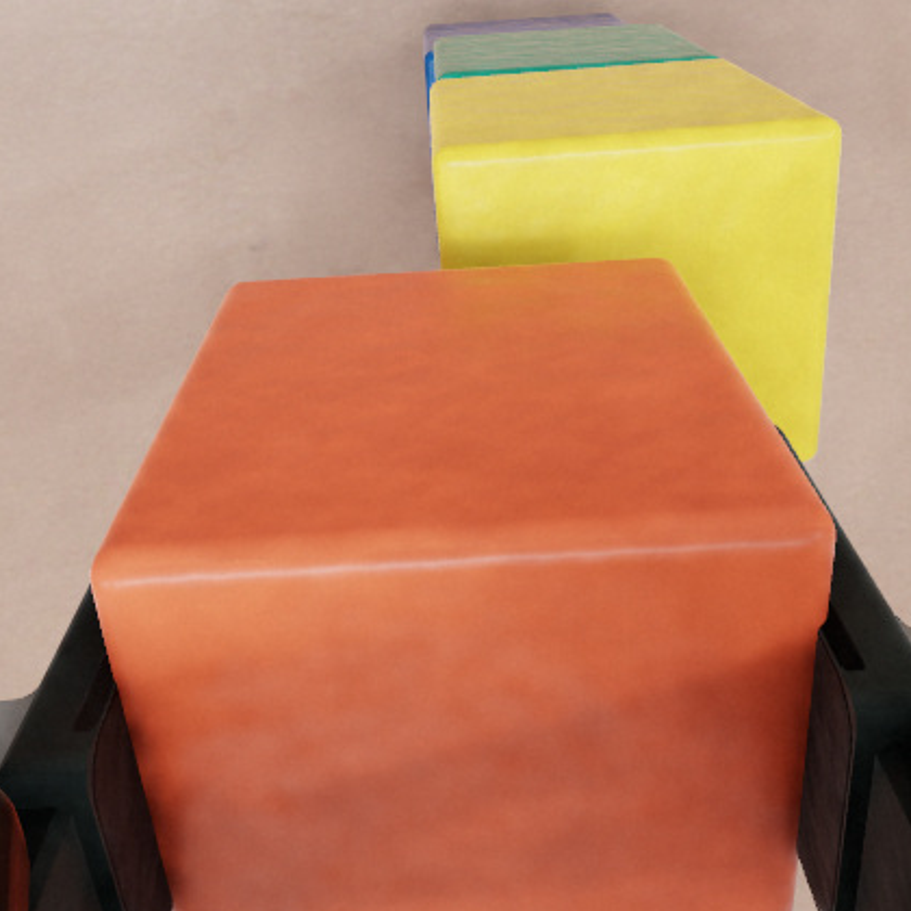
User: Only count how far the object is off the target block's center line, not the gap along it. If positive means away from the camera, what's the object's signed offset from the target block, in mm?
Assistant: +5.8 mm
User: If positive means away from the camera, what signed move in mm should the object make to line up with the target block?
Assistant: -5.8 mm
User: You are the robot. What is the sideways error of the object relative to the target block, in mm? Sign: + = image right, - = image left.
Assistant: -25.9 mm
